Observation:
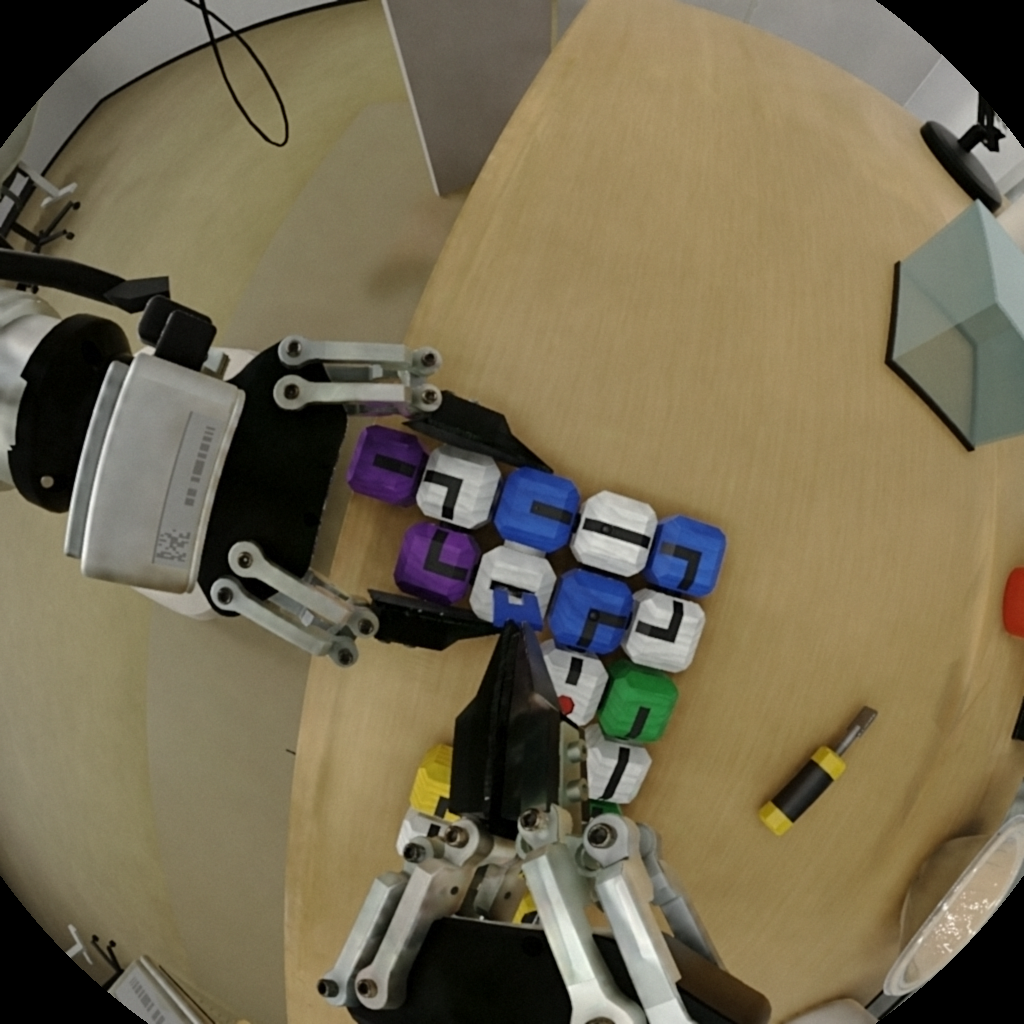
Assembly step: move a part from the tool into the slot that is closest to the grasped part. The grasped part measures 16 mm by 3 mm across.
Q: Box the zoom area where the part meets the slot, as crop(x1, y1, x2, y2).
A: crop(480, 550, 580, 650)
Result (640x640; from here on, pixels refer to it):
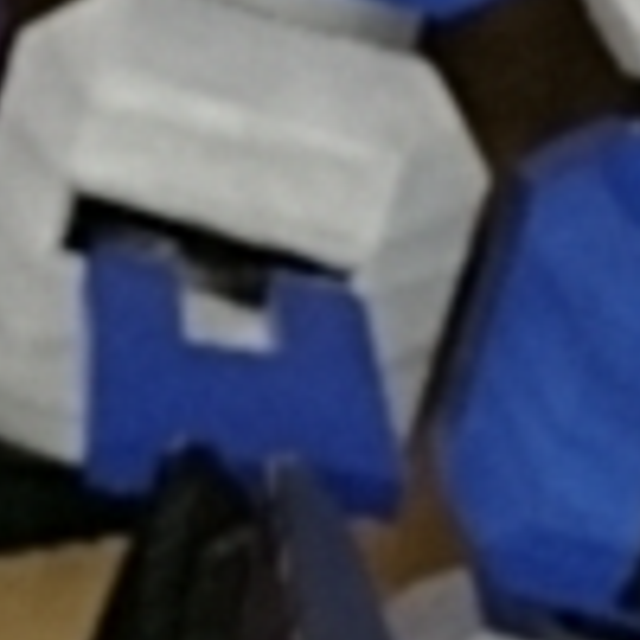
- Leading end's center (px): [218, 271]
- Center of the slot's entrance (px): [204, 262]
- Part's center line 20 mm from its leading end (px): [243, 460]
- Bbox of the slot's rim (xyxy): [56, 187, 354, 336]
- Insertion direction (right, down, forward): [0.04, 0.07, 1.00]
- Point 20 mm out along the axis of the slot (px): [190, 306]
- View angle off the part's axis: 29°
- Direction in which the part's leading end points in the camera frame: [-0.06, -0.31, 0.95]
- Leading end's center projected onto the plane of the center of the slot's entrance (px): [220, 265]
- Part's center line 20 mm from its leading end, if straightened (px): [205, 317]
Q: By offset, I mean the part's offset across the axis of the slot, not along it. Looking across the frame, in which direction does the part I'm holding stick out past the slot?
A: To the right.
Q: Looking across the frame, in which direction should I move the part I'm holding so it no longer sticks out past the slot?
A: To the left.
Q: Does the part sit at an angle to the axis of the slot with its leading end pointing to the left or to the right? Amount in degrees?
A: Left, 5°
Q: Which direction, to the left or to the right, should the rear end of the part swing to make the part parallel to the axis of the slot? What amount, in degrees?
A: Left, 5°
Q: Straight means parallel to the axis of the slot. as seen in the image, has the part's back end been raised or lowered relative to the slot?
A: it's been lowered.
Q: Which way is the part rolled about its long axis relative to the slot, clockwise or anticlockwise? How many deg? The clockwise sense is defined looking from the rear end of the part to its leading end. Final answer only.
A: Anticlockwise, 6°
